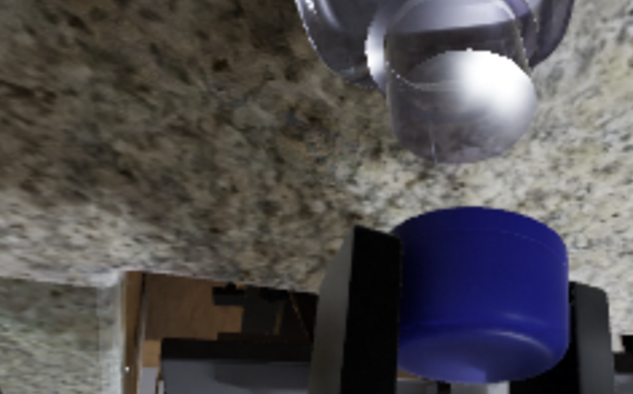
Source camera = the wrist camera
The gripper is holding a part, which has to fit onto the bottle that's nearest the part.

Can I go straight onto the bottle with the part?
No. Tilt the part's rear end 8.9 deg to the right and 3.5 deg nearer to the camera, pivoting on its leading end. Move the part 2 mm to the right and 8 mm nearer to the camera. Then push it straight on.
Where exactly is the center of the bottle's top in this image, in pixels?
(463,113)
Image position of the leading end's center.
(474,256)
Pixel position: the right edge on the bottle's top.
(536,101)
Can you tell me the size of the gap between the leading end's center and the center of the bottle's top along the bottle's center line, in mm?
24 mm
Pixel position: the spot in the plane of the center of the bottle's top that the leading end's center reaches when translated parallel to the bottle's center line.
(458,149)
